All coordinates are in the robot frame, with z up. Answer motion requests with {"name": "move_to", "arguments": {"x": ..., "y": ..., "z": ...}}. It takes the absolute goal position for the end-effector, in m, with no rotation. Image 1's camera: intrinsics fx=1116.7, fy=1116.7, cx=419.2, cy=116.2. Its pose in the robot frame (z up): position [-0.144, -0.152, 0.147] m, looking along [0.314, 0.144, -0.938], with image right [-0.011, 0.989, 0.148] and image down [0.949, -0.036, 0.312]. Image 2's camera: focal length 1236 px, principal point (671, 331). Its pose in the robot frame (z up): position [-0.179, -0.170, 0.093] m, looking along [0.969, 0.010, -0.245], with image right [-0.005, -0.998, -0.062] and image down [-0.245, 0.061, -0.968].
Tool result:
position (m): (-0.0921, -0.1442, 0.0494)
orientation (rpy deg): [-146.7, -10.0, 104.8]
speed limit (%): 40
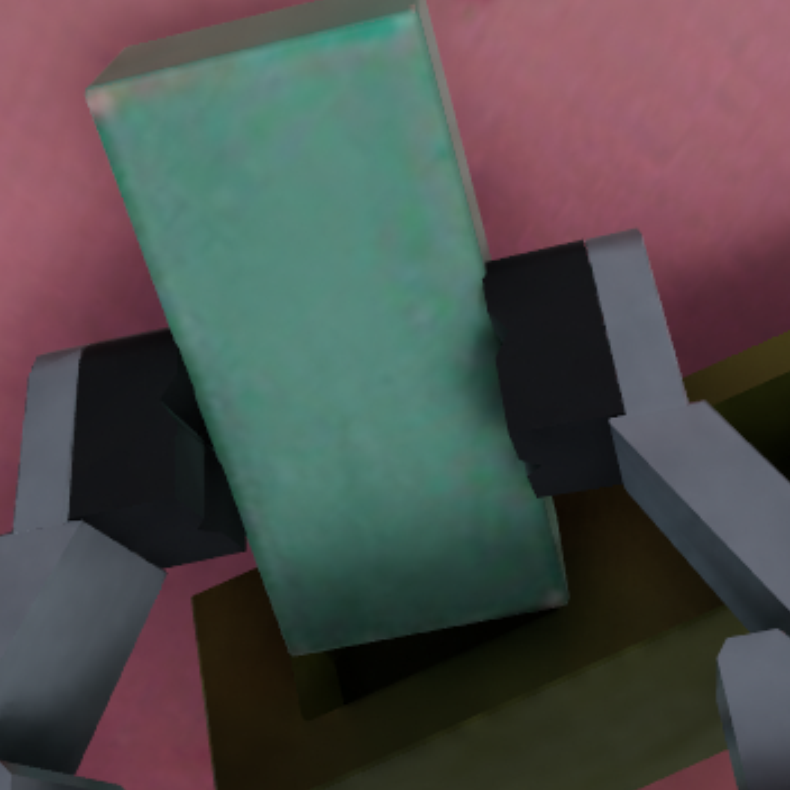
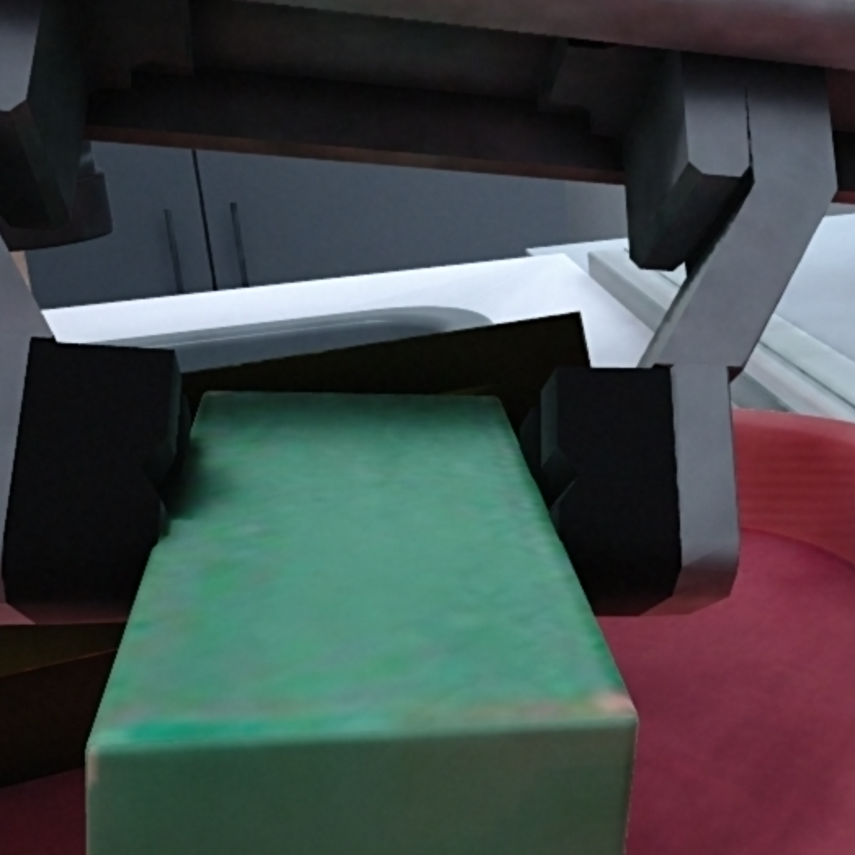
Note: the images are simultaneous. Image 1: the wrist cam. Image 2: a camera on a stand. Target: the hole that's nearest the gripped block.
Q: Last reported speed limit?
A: 40%
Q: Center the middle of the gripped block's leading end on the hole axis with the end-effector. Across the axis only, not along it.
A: {"name": "move_to", "arguments": {"x": -0.0916, "y": -0.1472, "z": 0.0474}}
